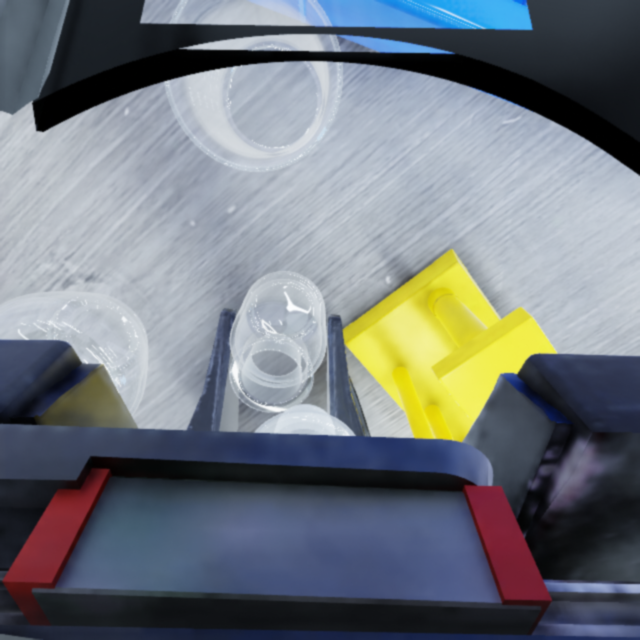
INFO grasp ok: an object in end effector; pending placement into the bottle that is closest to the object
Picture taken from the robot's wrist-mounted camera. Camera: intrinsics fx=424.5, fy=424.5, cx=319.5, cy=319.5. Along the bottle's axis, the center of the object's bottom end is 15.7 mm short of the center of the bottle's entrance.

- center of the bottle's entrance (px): (271,378)
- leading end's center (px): (305,429)
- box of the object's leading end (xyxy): [275, 403, 334, 454]
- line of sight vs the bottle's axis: 30.2°
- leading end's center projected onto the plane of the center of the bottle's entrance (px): (305,406)
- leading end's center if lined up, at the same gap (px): (266,400)
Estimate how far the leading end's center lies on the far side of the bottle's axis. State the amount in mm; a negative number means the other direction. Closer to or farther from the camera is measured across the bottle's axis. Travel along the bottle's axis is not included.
11.1
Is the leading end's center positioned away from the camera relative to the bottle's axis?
yes
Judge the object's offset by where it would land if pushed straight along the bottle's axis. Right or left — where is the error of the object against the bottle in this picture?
Right
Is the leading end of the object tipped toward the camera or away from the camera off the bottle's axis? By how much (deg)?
4.5° away
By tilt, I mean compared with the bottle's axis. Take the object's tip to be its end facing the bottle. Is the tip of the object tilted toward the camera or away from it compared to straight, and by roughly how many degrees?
Away from the camera, 4.5°
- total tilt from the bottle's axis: 4.5°
